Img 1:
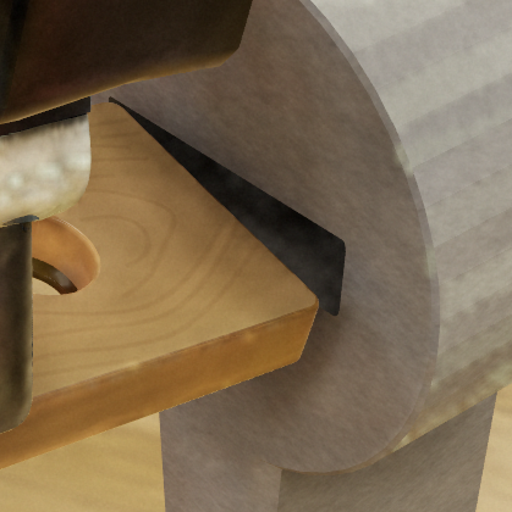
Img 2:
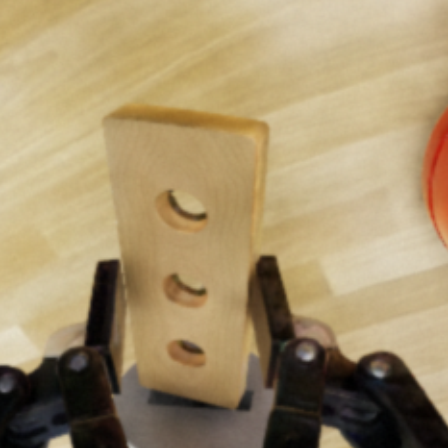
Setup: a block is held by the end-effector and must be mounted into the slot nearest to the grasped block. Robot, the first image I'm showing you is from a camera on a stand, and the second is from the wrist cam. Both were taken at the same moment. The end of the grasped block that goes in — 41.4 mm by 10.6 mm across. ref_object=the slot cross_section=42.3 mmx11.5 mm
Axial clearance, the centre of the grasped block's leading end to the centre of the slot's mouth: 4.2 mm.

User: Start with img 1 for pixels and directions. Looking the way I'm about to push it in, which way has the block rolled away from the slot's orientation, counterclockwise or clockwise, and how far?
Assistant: Clockwise, 11.2°.
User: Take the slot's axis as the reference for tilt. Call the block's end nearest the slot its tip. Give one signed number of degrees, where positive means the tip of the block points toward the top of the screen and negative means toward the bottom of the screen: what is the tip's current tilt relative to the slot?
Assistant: -6.7
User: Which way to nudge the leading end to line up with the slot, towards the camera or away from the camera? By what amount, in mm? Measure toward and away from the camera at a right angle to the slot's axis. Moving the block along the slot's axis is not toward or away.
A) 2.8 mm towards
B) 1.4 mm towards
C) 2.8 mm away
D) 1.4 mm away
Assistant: C
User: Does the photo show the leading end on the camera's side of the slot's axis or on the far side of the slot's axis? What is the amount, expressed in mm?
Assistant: 2.8 mm to the camera's side
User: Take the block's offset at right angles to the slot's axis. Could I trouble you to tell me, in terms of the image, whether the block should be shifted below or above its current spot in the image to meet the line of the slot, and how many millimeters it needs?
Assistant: Above, 1.4 mm
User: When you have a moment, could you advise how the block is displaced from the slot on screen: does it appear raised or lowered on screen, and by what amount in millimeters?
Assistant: Lowered, 1.4 mm
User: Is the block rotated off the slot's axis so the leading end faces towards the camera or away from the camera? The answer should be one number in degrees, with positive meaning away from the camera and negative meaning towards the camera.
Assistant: +4.3
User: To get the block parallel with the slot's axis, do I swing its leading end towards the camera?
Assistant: Yes
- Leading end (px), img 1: (211, 222)
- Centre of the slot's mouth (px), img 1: (220, 205)
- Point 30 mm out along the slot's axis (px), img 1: (23, 299)
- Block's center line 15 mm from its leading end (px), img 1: (112, 253)
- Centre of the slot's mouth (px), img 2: (200, 397)
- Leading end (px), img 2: (192, 391)
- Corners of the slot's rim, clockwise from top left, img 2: (151, 384), (253, 390), (252, 411), (147, 404)
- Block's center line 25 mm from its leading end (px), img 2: (192, 349)
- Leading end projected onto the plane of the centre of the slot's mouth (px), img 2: (193, 398)
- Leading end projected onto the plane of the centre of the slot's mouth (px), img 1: (237, 210)
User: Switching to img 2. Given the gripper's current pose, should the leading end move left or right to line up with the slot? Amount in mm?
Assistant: 3.1 mm right
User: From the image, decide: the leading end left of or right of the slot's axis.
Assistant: Left
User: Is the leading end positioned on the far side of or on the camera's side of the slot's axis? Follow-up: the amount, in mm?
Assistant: 0.5 mm to the camera's side
